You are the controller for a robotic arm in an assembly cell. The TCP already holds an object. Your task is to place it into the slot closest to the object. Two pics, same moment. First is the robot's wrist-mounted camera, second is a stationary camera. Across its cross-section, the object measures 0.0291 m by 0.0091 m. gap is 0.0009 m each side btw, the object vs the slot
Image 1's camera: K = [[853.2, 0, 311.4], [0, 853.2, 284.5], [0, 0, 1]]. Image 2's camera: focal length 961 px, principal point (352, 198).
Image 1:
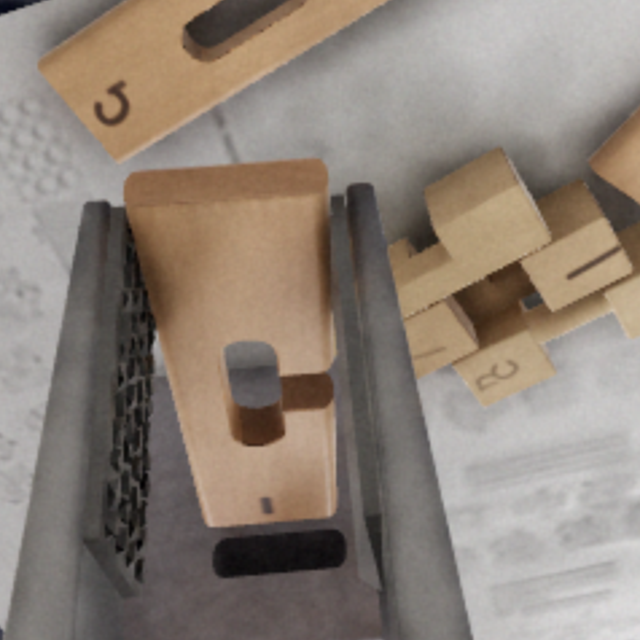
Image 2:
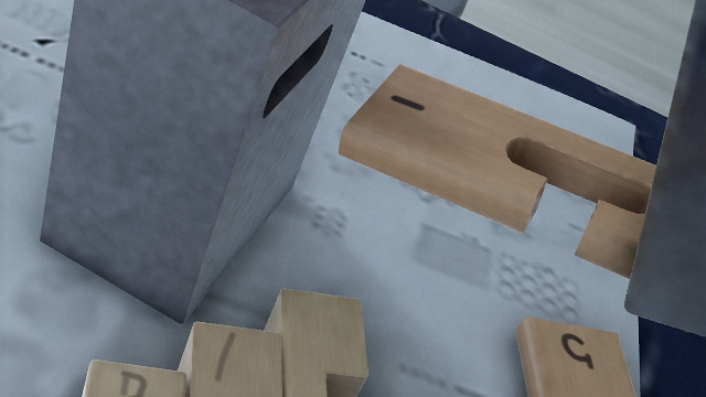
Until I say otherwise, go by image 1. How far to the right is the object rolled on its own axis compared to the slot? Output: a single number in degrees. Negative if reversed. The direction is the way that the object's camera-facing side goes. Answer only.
2

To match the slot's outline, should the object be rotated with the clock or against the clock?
with

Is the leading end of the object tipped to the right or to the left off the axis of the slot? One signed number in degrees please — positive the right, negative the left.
-1

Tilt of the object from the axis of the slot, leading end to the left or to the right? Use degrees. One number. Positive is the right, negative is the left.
-1

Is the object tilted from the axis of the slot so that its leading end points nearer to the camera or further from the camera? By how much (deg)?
10 degrees further
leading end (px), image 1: (269, 504)
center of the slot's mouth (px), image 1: (279, 552)
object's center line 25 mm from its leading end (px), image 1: (261, 440)
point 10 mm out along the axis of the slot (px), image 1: (274, 525)
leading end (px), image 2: (370, 107)
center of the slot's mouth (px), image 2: (299, 69)
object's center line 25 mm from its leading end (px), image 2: (480, 153)
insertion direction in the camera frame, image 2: [-0.87, -0.49, 0.09]
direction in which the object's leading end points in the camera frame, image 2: [-0.89, -0.39, 0.24]
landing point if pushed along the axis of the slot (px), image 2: (299, 68)
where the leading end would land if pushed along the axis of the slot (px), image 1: (278, 553)

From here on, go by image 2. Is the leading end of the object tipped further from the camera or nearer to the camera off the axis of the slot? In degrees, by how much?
8 degrees further

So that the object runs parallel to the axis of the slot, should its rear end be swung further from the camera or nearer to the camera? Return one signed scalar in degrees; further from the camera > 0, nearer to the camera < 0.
8
